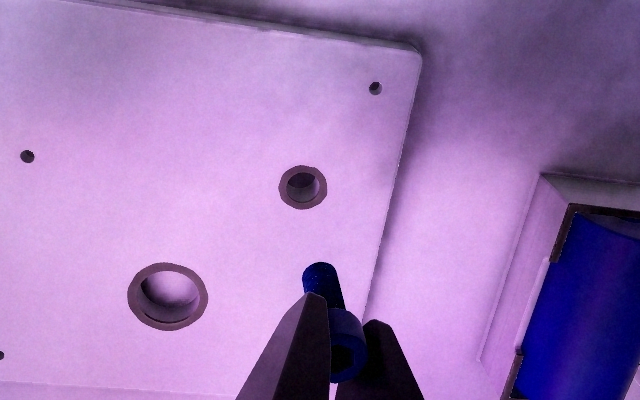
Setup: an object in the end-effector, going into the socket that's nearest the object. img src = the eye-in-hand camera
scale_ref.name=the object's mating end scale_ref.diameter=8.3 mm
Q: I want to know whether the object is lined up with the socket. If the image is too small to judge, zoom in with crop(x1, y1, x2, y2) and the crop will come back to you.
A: crop(180, 90, 460, 370)
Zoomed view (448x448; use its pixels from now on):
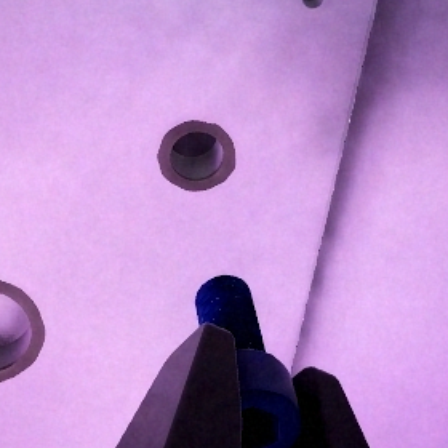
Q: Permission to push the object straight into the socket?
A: No. Tilt the object's rear end 3° closer to the camera, pivoting on its leading end. Move the object 9.3 mm closer to the camera. Then slide it straight in.
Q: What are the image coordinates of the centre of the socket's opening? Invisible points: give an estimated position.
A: x=196, y=156
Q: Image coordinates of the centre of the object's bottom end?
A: x=222, y=296
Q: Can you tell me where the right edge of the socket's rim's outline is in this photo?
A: x=223, y=151
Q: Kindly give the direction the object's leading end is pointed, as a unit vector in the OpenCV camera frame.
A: [-0.11, -0.47, 0.88]
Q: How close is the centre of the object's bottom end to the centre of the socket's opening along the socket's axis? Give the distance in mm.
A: 28.9 mm
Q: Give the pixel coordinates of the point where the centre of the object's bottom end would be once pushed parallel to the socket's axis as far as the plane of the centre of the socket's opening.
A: x=205, y=206
